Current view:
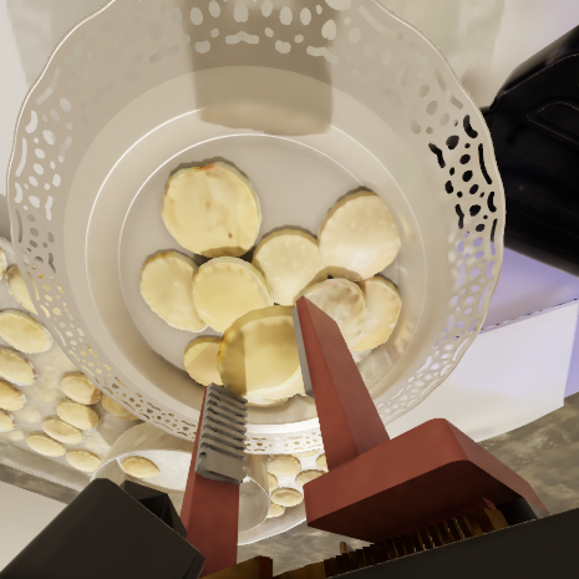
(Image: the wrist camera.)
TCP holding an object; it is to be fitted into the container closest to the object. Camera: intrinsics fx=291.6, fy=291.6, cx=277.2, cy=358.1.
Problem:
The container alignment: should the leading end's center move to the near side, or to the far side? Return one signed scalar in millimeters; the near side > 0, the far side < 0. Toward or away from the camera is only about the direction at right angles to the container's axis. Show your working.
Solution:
Leading end at (273, 358), container at (246, 308)
Gap along the axis ≈ 68.3 mm
Pushed straight in, it lands at (279, 293)
Its miss has a component of 21.7 px to the near side
Scale that way ≈ 1.41 px/mm
Offset = 21.7 / 1.41 = 15.4 mm
Final answer: -15.4
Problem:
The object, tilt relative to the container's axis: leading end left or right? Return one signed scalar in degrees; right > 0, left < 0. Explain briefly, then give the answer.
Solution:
Leading end at (273, 358)
10 mm back along its center line: (274, 375)
If it were straight, that would be at (271, 373)
The difference has a component of 3.1 px right
At about 2.39 px/mm, that's 3.1 / 2.39 = 1.3 mm
Its back end leans asin(1.3 / 10) = 7° that way, so its leading end points left
Final answer: -7
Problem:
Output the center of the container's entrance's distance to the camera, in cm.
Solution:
19.5 cm
